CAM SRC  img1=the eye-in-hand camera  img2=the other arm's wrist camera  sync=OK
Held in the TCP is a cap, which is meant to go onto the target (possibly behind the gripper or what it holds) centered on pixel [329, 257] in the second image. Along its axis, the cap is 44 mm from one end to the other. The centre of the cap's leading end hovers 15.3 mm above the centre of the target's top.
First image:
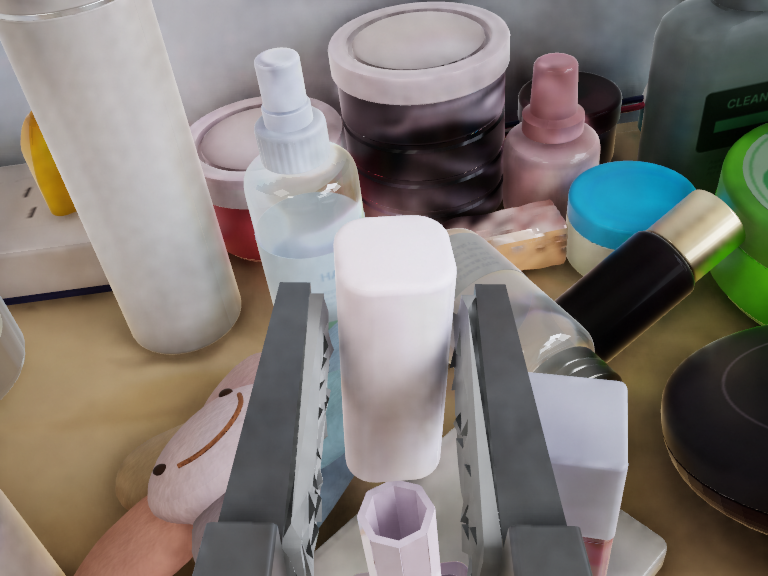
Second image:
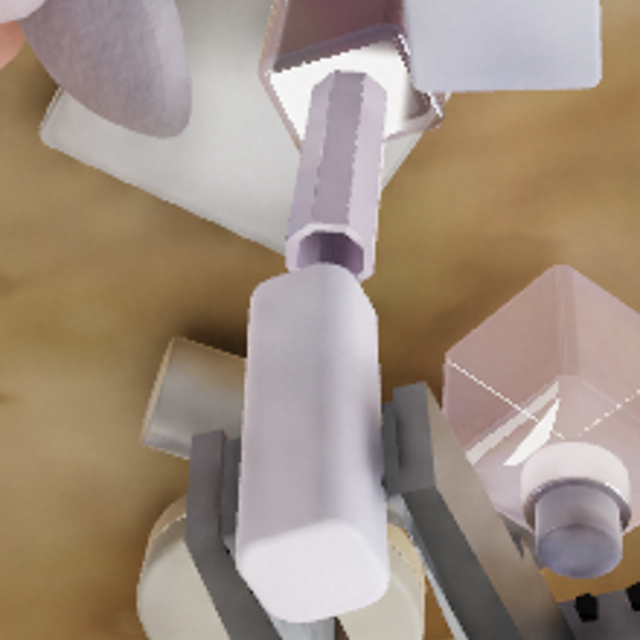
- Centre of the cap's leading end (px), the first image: x=391, y=442
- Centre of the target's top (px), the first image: x=396, y=512
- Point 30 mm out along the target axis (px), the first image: x=379, y=406
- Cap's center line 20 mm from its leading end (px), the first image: x=392, y=365
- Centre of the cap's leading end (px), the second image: x=313, y=309
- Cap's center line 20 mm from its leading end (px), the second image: x=313, y=419
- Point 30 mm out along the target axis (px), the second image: x=308, y=411
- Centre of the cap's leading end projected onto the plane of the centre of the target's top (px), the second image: x=323, y=236
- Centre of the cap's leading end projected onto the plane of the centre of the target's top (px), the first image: x=398, y=492

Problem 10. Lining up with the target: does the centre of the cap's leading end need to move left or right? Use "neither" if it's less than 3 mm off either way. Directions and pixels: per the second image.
neither

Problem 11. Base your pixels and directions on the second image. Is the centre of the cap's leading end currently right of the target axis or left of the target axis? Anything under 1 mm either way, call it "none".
Left

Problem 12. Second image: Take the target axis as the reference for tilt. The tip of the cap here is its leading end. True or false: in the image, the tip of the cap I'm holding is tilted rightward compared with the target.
False

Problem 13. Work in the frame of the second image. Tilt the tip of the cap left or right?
Right

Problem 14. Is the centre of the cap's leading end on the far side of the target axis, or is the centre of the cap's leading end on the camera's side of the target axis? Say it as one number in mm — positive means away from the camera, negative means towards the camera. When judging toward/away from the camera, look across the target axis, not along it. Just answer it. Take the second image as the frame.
-4.0

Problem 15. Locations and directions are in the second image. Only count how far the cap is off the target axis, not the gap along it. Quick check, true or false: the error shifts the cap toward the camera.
True

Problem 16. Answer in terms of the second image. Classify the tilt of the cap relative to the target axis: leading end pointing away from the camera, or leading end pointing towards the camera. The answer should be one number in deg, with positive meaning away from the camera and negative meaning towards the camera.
1

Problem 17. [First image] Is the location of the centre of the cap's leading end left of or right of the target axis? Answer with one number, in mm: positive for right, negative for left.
1.0
